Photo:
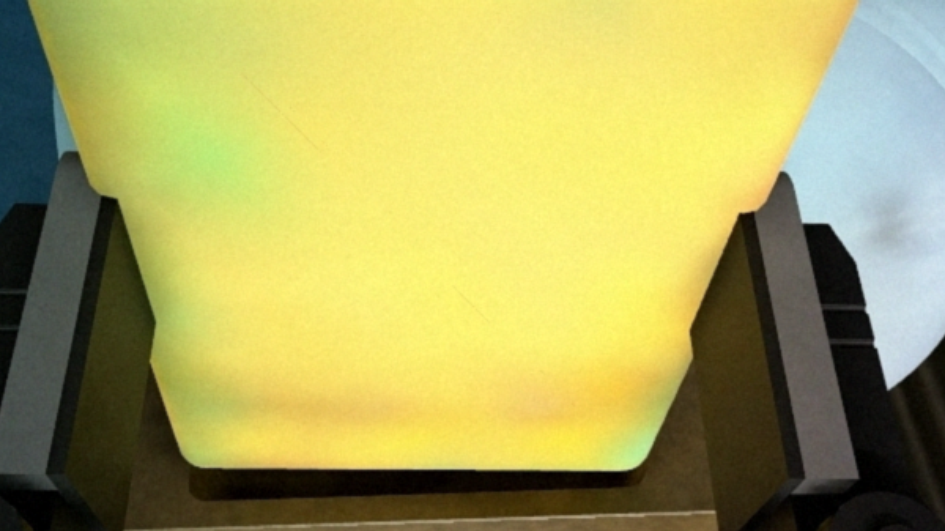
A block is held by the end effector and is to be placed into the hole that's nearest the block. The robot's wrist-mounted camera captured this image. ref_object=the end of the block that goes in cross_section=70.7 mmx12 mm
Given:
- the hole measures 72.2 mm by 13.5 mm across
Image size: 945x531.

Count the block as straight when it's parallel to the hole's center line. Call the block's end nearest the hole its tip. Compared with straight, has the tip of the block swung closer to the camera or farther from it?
farther
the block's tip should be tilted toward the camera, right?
yes
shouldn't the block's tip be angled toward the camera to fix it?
yes
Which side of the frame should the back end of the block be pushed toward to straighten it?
Left
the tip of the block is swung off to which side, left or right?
left
